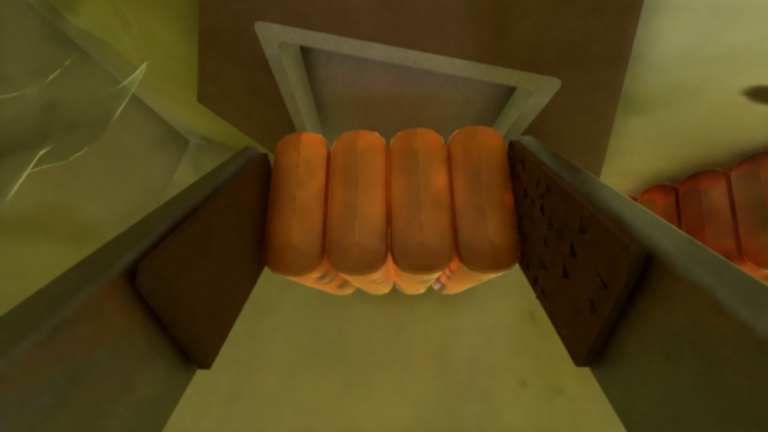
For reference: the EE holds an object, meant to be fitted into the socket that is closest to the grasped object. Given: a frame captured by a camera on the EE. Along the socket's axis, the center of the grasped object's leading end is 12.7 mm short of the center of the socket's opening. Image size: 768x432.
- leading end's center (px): (391, 179)
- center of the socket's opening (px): (394, 142)
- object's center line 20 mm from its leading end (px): (391, 230)
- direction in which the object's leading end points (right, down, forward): [-0.01, -0.95, 0.31]
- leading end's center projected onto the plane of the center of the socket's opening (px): (397, 151)
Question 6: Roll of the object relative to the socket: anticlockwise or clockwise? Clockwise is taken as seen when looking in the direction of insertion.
anticlockwise
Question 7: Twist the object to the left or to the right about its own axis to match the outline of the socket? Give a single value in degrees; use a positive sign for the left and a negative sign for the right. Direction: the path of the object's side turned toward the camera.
-5
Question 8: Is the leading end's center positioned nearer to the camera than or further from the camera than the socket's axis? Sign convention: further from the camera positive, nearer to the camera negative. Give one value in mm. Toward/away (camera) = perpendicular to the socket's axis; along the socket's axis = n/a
+5.7
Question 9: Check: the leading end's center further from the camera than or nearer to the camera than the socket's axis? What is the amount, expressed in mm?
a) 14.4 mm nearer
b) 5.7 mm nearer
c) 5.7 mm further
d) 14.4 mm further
c
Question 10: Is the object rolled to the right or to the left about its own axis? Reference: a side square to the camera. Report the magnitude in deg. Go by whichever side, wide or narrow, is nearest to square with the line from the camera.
1° left
